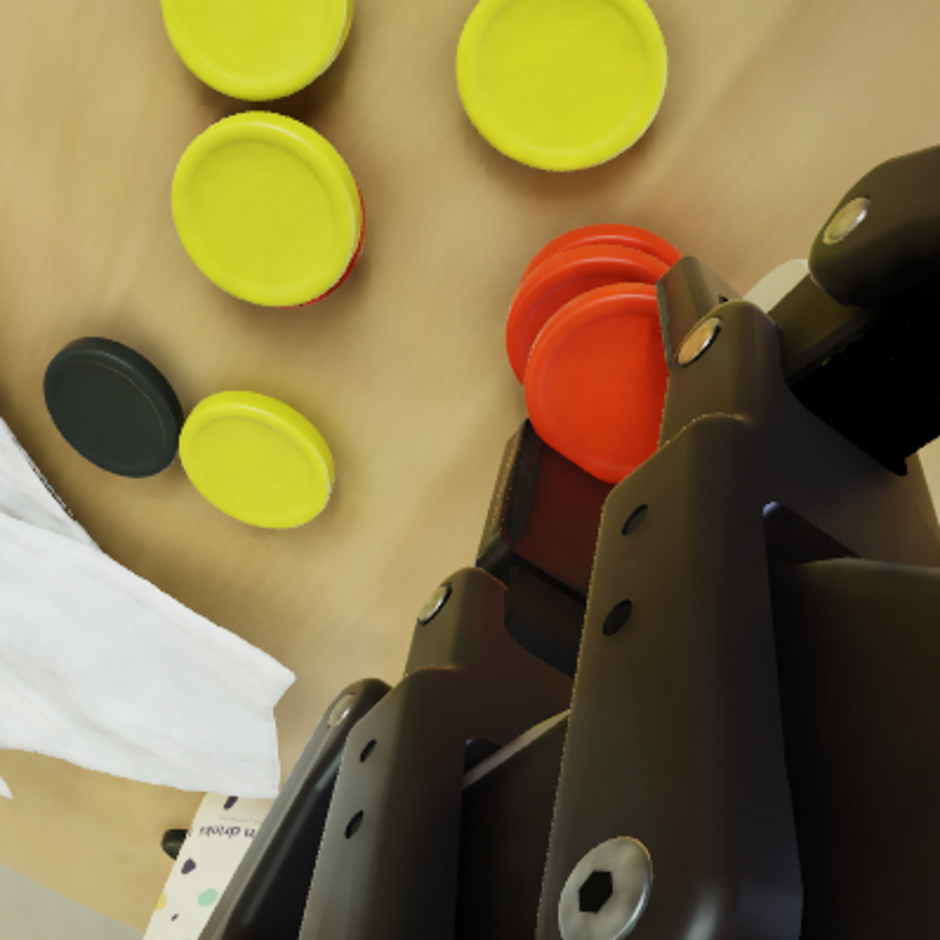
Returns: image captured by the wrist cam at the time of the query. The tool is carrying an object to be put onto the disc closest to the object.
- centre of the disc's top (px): (603, 346)
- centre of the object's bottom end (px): (631, 380)
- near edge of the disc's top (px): (596, 257)
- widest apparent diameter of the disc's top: 197 px
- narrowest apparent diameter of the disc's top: 165 px
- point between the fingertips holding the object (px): (641, 389)
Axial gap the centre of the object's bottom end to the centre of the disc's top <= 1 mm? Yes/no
no
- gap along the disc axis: 8.7 mm
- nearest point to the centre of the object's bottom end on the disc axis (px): (605, 376)
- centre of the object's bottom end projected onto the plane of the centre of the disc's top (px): (628, 350)
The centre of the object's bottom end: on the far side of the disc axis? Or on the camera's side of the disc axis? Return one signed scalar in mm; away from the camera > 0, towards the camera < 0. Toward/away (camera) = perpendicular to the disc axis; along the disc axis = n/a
1.1
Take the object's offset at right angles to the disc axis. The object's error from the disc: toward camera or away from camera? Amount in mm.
Away from camera, 1.1 mm.
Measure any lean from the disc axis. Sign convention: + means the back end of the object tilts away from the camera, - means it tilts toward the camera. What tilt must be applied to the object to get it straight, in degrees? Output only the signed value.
+11
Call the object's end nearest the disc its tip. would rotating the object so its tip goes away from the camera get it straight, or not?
no
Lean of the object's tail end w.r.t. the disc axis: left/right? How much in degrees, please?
left, 1 deg
